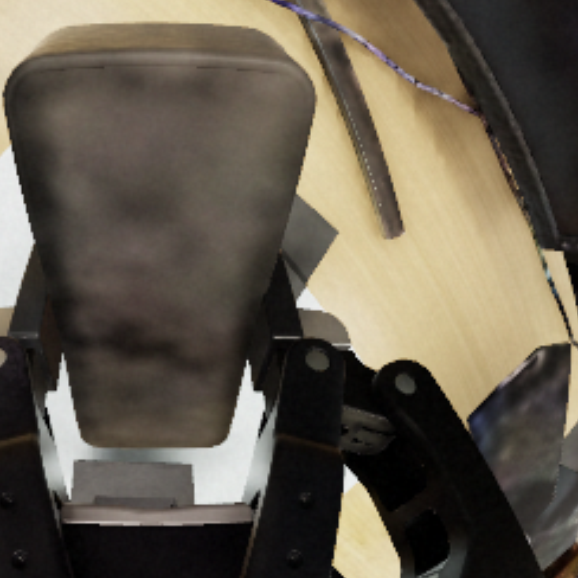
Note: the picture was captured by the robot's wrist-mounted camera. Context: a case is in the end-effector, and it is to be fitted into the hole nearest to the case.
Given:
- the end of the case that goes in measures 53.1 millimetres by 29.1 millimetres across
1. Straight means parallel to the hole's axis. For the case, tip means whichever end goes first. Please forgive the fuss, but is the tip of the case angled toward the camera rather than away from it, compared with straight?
No

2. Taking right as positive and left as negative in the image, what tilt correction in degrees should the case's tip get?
-5.0°

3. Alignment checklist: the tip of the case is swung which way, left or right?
right

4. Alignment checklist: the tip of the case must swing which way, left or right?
left
